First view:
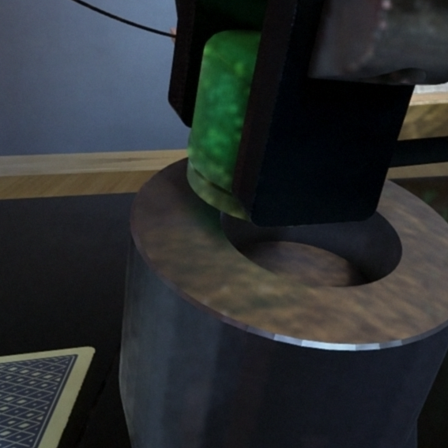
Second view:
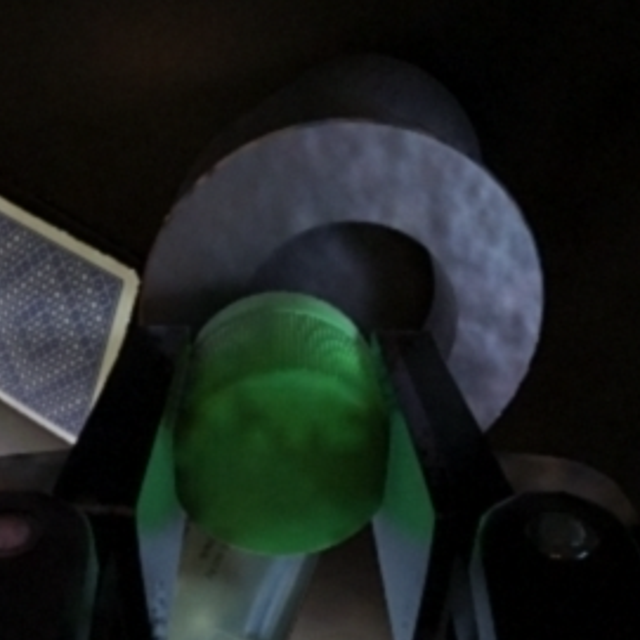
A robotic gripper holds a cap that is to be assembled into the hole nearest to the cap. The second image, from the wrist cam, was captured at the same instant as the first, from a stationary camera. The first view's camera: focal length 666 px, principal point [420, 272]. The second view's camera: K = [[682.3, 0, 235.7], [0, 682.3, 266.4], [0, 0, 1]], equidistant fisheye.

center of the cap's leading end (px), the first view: [263, 186]
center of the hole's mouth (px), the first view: [314, 229]
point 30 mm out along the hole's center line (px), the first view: [357, 58]
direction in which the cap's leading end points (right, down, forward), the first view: [-0.31, 0.80, 0.52]
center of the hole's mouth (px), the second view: [348, 330]
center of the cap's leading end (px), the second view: [279, 377]
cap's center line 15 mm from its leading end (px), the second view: [281, 437]
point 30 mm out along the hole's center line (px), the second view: [382, 460]
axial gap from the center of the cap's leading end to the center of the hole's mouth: 2.9 mm
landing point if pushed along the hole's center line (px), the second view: [278, 367]
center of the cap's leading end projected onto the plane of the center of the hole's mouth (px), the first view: [261, 201]
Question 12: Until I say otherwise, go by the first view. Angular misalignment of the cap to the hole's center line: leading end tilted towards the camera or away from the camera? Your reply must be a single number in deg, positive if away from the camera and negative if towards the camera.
-1
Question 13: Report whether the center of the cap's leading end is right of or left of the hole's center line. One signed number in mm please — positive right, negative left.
-9.7
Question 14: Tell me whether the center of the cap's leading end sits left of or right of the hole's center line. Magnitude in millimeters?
9.7 mm left
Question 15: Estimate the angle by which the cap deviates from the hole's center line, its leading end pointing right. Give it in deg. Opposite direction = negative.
-1
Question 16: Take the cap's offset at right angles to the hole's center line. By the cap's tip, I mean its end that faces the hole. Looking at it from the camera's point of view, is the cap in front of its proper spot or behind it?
behind
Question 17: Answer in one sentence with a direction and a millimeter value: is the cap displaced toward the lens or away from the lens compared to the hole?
It is displaced 5.0 mm away from the lens.
